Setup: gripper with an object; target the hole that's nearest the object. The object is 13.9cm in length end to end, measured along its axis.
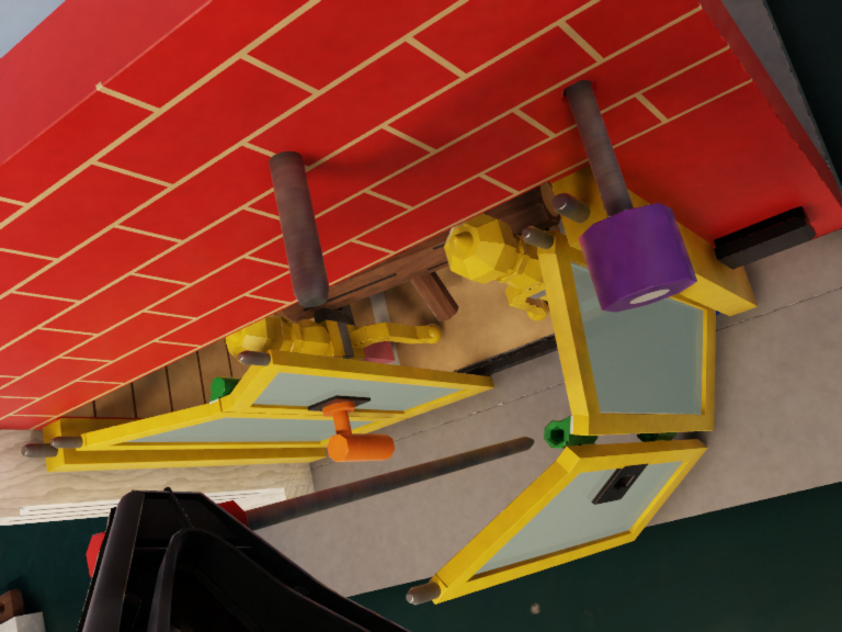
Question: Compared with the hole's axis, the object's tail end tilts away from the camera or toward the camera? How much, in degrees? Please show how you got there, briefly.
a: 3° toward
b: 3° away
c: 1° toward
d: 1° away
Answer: Leading end at (532, 441)
50 mm back along its center line: (431, 469)
If it were straight, that would be at (438, 442)
The difference has a component of 8.7 px away from the camera
At about 3.45 px/mm, that's 8.7 / 3.45 = 2.5 mm
Its tail end leans asin(2.5 / 50) = 3° that way, so its leading end points toward the camera
So: b
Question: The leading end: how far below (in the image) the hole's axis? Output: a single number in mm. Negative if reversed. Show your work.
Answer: Leading end at (532, 441), hole at (556, 434)
Gap along the axis ≈ 25.5 mm
Pushed straight in, it lands at (569, 441)
Its miss has a component of 6.5 px down in the image
Scale that way ≈ 3.19 px/mm
Offset = 6.5 / 3.19 = 2.0 mm
So: 2.0
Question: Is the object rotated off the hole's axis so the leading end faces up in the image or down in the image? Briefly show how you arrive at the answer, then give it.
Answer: Leading end at (532, 441)
50 mm back along its center line: (431, 469)
If it were straight, that would be at (438, 442)
The difference has a component of 27.4 px down in the image
At about 4.18 px/mm, that's 27.4 / 4.18 = 6.6 mm
Its tail end leans asin(6.6 / 50) = 8° that way, so its leading end points up in the image
So: up
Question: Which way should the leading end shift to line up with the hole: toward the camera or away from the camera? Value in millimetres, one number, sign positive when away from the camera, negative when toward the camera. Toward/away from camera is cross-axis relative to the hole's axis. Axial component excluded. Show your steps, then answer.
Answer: Leading end at (532, 441), hole at (556, 434)
Gap along the axis ≈ 25.5 mm
Pushed straight in, it lands at (569, 441)
Its miss has a component of 12.7 px toward the camera
Scale that way ≈ 2.91 px/mm
Offset = 12.7 / 2.91 = 4.4 mm
So: 4.4
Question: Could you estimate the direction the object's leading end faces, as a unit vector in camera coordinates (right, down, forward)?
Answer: [0.60, -0.02, 0.80]
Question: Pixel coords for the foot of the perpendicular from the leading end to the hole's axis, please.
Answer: (518, 434)
